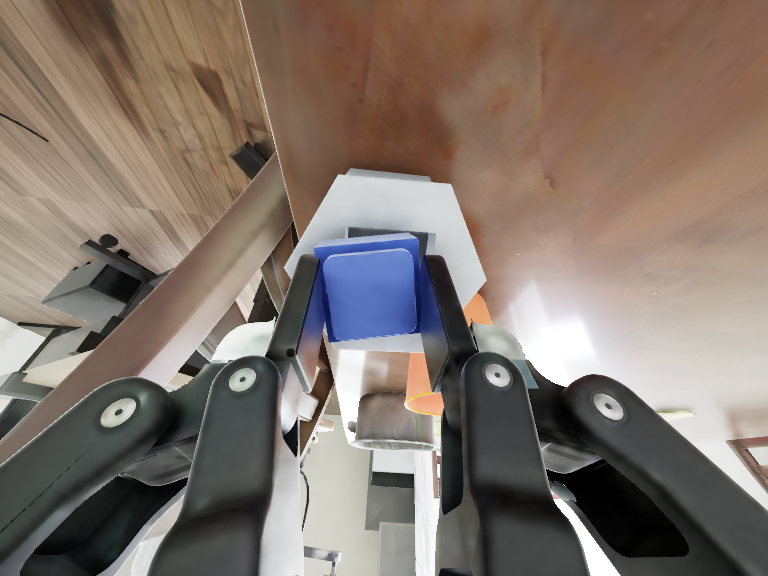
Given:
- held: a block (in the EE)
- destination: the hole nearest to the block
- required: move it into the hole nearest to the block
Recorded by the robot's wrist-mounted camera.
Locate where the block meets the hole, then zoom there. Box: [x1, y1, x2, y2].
[240, 150, 500, 410]
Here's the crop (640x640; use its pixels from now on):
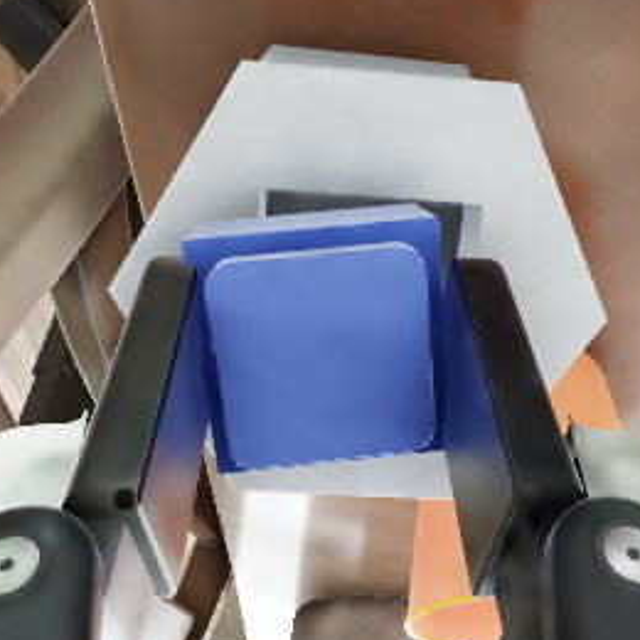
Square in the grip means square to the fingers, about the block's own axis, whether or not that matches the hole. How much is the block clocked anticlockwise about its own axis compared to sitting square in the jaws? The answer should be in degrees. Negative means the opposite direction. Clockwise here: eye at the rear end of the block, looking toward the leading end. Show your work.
Across its leading end, its midline runs from (219, 325) to (420, 305)
Square in the fingers, that would run from (218, 313) to (420, 316)
So it's rolled about 7° anticlockwise
So: 7
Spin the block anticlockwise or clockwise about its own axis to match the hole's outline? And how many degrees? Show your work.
Across its leading end, its midline runs from (219, 325) to (420, 305)
Matched to the hole, that would run from (218, 309) to (420, 320)
So it's rolled about 9° anticlockwise
So: Clockwise, 9°
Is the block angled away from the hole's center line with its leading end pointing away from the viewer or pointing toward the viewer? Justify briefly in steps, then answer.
If it were straight, the block would be seen about 16° from end-on
It's seen about 14° from end-on
Its rear end leans 16 - 14 = 2° toward the viewer, so its leading end points away from the viewer
So: Away
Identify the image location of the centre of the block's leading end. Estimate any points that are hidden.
(320, 314)
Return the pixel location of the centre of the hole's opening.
(363, 306)
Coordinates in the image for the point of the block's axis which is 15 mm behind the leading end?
(322, 342)
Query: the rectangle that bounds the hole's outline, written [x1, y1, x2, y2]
[252, 188, 483, 410]
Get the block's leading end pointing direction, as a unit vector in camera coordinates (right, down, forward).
[-0.07, -0.28, 0.96]
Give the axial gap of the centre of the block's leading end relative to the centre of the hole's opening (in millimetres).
2.8 mm
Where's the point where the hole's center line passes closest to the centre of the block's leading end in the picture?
(364, 310)
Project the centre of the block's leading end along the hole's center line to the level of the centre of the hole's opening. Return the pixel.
(320, 310)
